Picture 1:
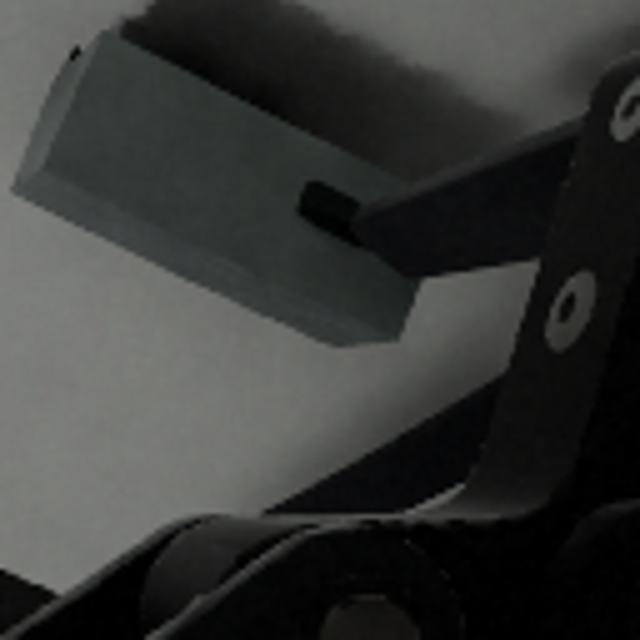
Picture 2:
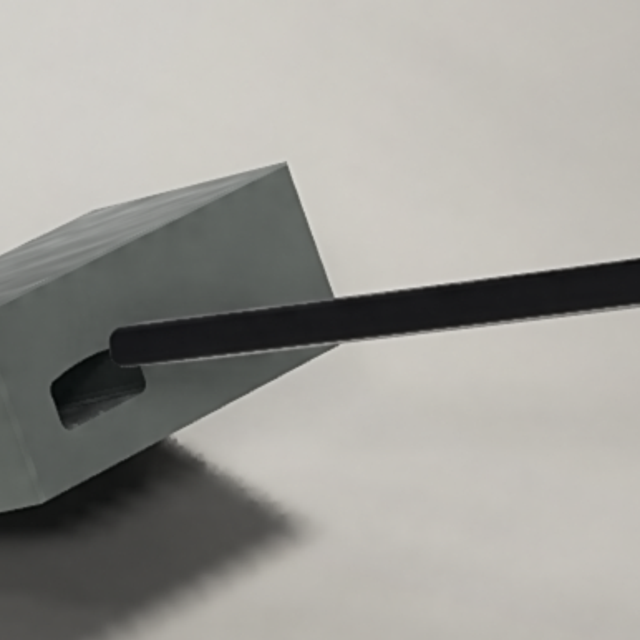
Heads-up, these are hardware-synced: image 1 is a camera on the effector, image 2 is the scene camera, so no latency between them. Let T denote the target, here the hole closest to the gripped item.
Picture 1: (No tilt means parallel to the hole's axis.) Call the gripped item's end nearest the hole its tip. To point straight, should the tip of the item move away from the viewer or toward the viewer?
away
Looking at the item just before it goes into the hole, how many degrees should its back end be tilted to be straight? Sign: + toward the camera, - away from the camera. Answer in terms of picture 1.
+5°
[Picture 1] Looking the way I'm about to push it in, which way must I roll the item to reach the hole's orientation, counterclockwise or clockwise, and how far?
Counterclockwise, 15°.
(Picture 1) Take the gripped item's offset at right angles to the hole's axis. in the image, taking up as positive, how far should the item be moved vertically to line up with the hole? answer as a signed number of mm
+3.9 mm
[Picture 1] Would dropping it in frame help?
No
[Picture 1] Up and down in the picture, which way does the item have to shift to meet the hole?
Up
